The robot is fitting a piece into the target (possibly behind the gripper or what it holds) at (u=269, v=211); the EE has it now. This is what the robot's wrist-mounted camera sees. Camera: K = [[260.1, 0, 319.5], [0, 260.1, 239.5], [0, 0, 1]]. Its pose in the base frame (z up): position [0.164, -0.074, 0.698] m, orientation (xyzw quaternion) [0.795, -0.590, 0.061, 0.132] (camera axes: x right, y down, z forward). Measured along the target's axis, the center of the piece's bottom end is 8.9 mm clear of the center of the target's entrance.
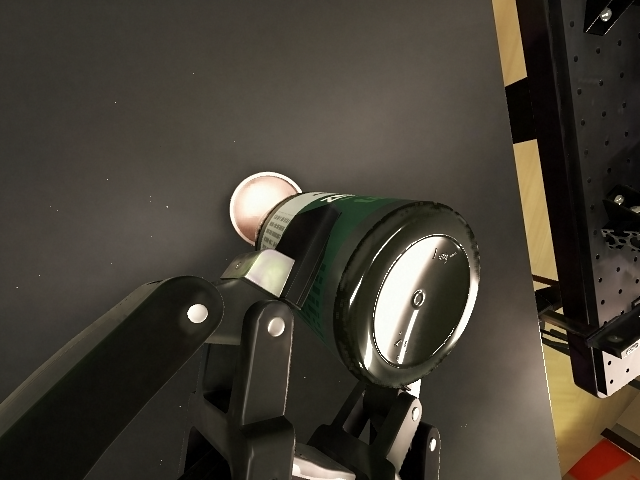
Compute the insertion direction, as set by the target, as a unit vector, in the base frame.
[0.00, 0.00, -1.00]

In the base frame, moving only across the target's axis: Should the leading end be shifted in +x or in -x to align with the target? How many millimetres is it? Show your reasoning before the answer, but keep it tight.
Move right ≈ -11.9 mm, along [0.31, -0.95, 0.00]
Move down in the image ≈ -17.6 mm, along [-0.95, -0.31, 0.00]
x: -11.9 × 0.31 + -17.6 × -0.95 = 13.0 mm
Final answer: +x, 13.0 mm

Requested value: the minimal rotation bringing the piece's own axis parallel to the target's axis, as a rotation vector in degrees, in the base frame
[-15, -1, 0]

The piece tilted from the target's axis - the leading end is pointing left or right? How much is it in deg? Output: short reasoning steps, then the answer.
Leading end at (289, 237)
50 mm back along its center line: (326, 254)
If it were straight, that would be at (302, 249)
The difference has a component of 24.1 px right
At about 1.9 px/mm, that's 24.1 / 1.9 = 12.7 mm
Its back end leans asin(12.7 / 50) = 15° that way, so its leading end points left
Final answer: Left, 15 degrees

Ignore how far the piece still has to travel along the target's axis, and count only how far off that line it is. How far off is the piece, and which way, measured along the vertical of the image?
17.6 mm toward the bottom

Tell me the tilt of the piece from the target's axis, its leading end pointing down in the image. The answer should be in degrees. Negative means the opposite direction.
-4

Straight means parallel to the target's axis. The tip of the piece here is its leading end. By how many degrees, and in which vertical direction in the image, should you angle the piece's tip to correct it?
4° down

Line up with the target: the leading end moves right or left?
Left

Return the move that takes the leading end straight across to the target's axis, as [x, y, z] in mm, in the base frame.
[13.0, 16.8, 0.0]
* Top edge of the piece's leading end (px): (289, 202)
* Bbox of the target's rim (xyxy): [233, 175, 304, 245]
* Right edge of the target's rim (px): (304, 210)
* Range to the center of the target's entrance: 18.6 cm
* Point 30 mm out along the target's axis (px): (273, 212)
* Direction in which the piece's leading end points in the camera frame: [-0.49, -0.19, 0.85]
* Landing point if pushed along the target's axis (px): (287, 235)
